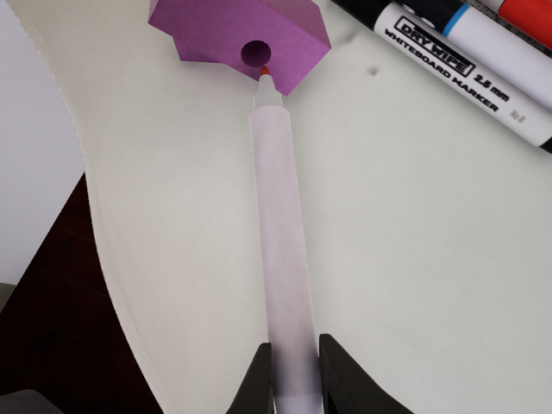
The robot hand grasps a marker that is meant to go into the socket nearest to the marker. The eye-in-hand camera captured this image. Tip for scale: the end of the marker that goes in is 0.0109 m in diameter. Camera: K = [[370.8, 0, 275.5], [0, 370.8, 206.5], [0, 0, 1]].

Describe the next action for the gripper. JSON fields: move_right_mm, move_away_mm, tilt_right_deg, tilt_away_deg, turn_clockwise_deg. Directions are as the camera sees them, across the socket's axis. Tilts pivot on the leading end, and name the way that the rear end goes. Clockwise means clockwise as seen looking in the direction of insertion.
{"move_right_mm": -2.6, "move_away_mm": -4.1, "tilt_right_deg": 2, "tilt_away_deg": -11, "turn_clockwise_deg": 0}

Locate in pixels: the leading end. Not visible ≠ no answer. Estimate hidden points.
(264, 66)

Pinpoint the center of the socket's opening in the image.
(256, 54)

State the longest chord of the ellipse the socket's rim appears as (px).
31 px

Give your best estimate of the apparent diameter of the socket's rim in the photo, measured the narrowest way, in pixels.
27 px

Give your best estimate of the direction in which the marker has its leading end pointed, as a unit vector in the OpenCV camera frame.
[-0.09, -0.93, 0.34]

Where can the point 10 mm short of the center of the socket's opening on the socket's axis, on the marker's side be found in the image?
(258, 70)

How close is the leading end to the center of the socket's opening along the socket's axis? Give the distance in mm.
2.6 mm

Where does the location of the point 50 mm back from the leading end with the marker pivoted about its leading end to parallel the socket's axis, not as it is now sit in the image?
(279, 165)

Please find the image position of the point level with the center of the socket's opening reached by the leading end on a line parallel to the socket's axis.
(263, 62)
